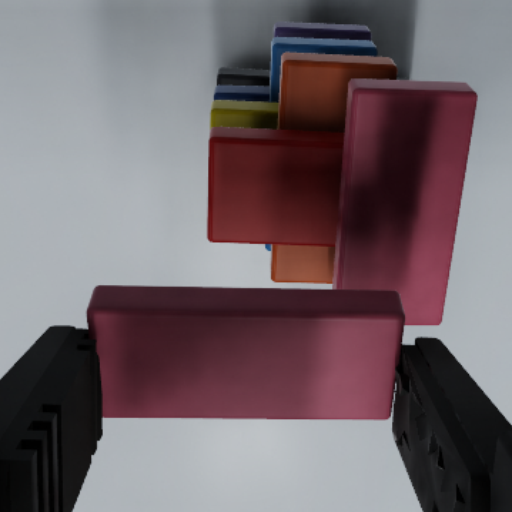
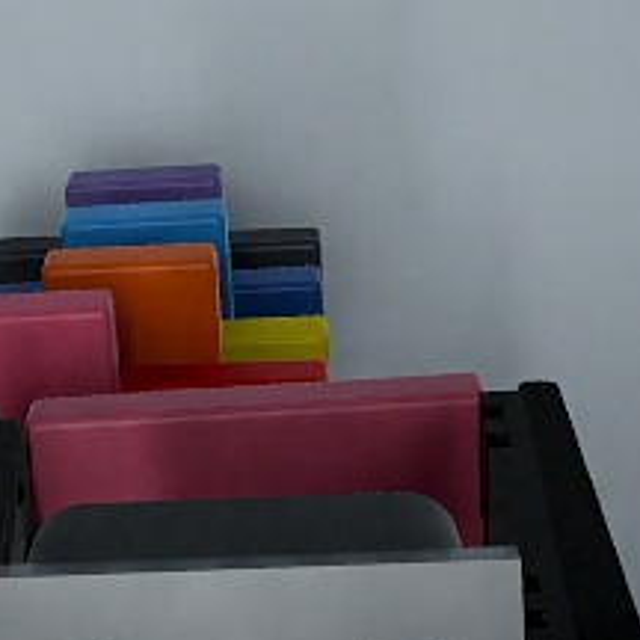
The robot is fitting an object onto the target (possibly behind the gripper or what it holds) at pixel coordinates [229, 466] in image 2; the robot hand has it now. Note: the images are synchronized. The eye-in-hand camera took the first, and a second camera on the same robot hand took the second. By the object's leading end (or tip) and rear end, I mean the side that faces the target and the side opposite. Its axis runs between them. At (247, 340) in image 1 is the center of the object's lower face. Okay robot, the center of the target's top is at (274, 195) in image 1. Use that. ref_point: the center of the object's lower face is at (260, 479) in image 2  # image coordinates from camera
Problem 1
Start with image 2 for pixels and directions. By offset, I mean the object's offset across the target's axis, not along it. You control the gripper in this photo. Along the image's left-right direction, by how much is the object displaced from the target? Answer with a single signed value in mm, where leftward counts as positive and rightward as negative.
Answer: -3 mm

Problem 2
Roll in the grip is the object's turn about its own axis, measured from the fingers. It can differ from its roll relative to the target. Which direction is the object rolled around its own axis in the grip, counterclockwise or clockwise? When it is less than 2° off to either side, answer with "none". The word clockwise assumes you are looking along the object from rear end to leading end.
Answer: none

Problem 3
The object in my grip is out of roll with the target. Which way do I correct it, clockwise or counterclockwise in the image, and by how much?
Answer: Clockwise, by 2°.

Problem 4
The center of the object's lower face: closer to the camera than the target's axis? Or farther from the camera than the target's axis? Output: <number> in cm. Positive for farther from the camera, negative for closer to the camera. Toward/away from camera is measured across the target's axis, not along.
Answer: -1.2

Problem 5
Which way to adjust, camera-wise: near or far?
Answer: Far.

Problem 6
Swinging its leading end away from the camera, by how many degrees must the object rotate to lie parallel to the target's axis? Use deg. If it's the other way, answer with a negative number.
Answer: -4
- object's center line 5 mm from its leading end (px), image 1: (246, 361)
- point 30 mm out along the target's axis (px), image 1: (280, 284)
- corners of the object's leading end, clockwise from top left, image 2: (30, 396), (479, 368), (490, 561), (48, 586)
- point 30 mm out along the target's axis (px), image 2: (223, 604)
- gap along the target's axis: 2.7 cm
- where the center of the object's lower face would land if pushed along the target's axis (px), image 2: (262, 368)
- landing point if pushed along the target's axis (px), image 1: (247, 254)

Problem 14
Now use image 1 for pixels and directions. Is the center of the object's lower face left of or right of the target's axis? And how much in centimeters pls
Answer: left, 0.5 cm

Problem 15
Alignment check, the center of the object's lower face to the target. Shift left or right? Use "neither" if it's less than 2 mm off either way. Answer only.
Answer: right

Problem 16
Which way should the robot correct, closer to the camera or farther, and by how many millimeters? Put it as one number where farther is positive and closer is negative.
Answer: -11 mm

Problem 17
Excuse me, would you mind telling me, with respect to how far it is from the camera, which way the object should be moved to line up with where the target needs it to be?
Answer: Nearer the camera
